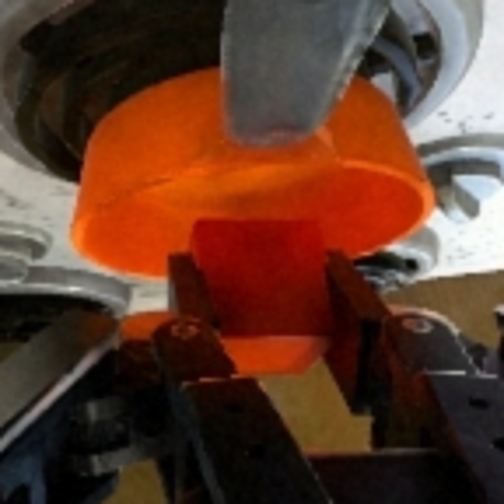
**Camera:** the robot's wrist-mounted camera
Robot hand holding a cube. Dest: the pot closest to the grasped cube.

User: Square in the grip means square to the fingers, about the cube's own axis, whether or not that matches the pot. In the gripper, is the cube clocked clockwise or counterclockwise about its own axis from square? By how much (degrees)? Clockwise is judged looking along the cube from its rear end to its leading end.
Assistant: 3.2° clockwise

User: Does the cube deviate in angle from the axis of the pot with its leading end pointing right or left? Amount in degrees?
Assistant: 0.0°

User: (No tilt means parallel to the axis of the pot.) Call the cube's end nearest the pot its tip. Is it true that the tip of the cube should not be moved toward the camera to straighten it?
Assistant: No

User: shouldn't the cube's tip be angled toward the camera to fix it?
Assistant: yes

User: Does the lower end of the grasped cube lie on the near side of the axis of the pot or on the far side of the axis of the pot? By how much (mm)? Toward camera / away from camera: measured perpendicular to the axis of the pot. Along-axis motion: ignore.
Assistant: Hard to tell from this view: somewhere between 7.0 mm to the near side and 5.0 mm to the far side. I'd look again from closer, or from another side.

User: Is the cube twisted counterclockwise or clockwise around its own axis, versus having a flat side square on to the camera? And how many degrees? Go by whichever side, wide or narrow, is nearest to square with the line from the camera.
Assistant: 14.0° clockwise
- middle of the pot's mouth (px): [247, 233]
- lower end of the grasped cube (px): [246, 244]
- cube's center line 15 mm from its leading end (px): [252, 300]
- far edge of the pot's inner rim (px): [252, 275]
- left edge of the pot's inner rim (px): [86, 250]
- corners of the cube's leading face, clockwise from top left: [194, 216], [321, 217], [290, 268], [180, 268]
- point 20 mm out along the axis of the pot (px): [256, 312]
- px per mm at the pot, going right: 4.0
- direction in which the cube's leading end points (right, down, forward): [-0.01, -0.87, 0.50]
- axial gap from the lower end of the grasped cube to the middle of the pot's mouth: 2.9 mm
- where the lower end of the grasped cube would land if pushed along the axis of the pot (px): [244, 233]
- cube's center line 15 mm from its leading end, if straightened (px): [252, 303]
